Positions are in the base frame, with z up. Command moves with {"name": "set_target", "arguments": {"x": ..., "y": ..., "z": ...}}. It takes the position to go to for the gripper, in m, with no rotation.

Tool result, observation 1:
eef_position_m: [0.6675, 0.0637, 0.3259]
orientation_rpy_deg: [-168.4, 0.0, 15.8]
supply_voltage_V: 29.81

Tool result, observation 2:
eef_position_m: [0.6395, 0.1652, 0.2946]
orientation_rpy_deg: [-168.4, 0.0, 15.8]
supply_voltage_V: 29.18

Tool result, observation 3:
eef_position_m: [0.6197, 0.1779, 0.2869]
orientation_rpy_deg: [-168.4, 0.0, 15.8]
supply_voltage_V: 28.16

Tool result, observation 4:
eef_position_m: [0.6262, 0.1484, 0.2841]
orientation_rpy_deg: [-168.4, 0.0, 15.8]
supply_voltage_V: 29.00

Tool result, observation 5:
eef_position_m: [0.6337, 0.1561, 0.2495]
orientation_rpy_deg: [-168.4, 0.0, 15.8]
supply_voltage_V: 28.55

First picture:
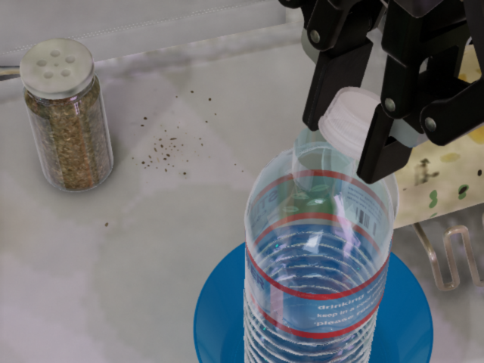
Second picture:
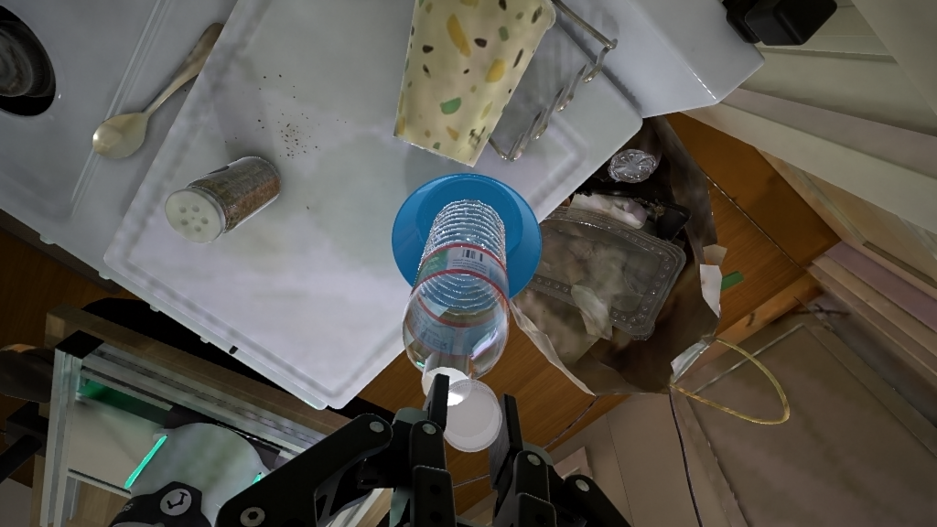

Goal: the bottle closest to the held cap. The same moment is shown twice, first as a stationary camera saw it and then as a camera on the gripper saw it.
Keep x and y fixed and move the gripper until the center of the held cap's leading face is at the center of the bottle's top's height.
{"name": "set_target", "arguments": {"x": 0.6337, "y": 0.1561, "z": 0.2354}}
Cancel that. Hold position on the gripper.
{"name": "set_target", "arguments": {"x": 0.6337, "y": 0.1561, "z": 0.2495}}
